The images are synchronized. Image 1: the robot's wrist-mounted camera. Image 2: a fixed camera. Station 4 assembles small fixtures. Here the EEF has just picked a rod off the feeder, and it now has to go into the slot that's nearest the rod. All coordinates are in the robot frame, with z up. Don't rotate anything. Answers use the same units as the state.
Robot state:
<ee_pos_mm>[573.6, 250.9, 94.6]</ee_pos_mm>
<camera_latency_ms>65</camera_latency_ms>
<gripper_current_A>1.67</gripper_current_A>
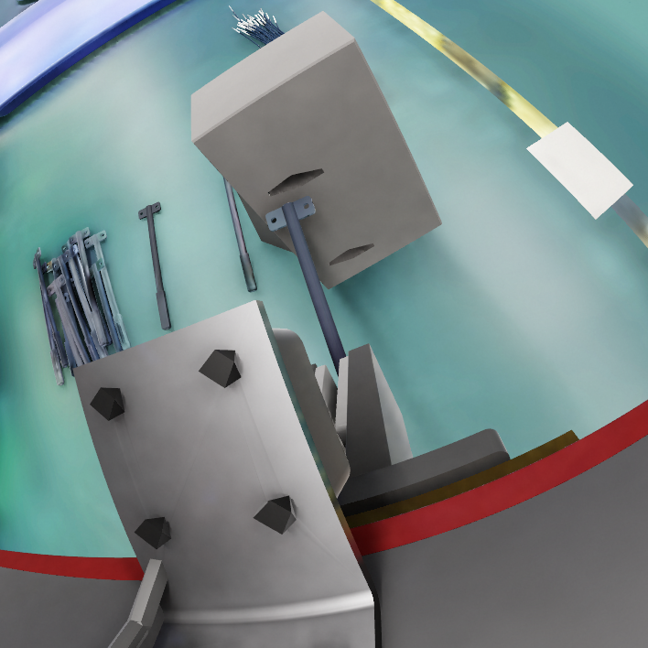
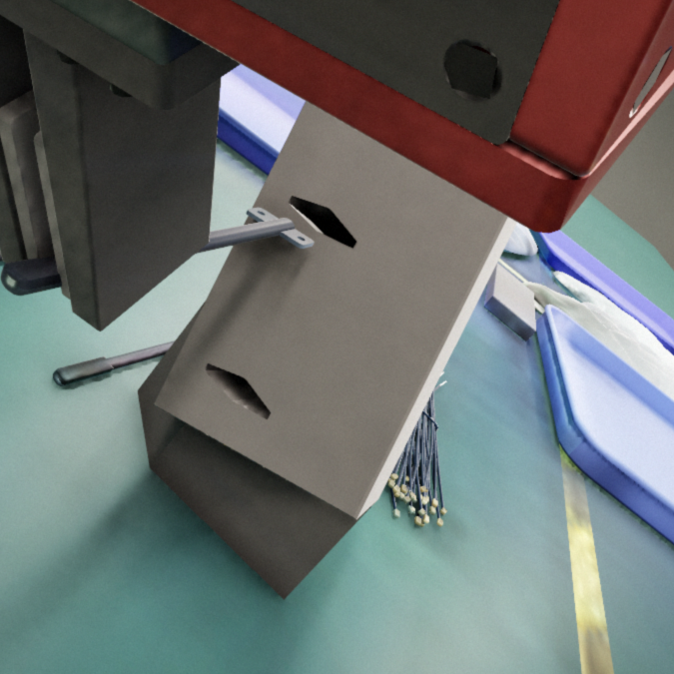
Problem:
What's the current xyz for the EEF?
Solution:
[573.6, 250.9, 94.6]
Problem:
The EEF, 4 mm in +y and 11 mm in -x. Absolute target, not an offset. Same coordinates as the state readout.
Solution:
[562.6, 254.9, 94.6]
